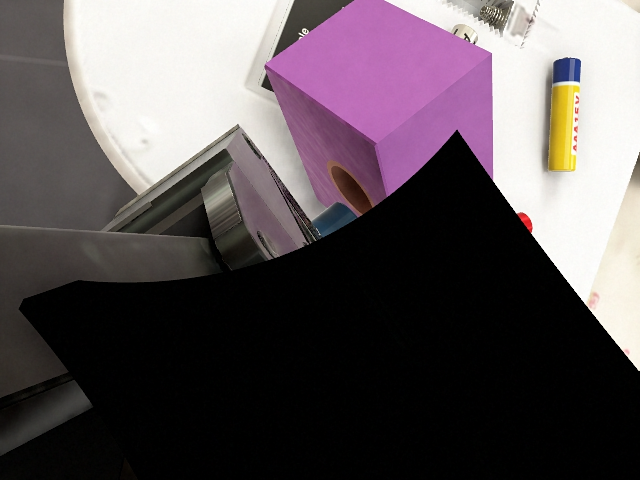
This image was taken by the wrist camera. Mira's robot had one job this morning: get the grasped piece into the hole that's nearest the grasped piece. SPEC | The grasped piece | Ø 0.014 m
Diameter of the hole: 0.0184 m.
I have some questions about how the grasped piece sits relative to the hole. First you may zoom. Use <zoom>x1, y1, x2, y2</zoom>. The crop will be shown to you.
<zoom>290, 120, 480, 310</zoom>
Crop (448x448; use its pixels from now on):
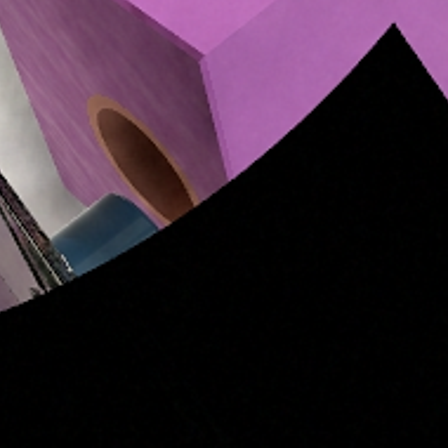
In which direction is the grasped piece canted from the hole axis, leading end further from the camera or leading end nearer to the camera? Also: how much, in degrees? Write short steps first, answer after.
If it were straight, the grasped piece would be seen about 75° from end-on
It's seen about 75° from end-on
Its tail end leans 75 - 75 = 0°
So: 0 degrees
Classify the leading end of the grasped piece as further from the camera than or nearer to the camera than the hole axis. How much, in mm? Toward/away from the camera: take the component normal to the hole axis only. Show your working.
Leading end at (149, 239), hole at (145, 169)
Gap along the axis ≈ 8.8 mm
Pushed straight in, it lands at (207, 192)
Its miss has a component of 33.6 px nearer to the camera
Scale that way ≈ 2.56 px/mm
Offset = 33.6 / 2.56 = 13.1 mm
So: 13.1 mm nearer
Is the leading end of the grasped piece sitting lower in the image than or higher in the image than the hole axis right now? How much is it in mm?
6.6 mm lower
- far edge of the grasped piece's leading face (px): (136, 248)
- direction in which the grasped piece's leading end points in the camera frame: [0.77, -0.60, 0.20]
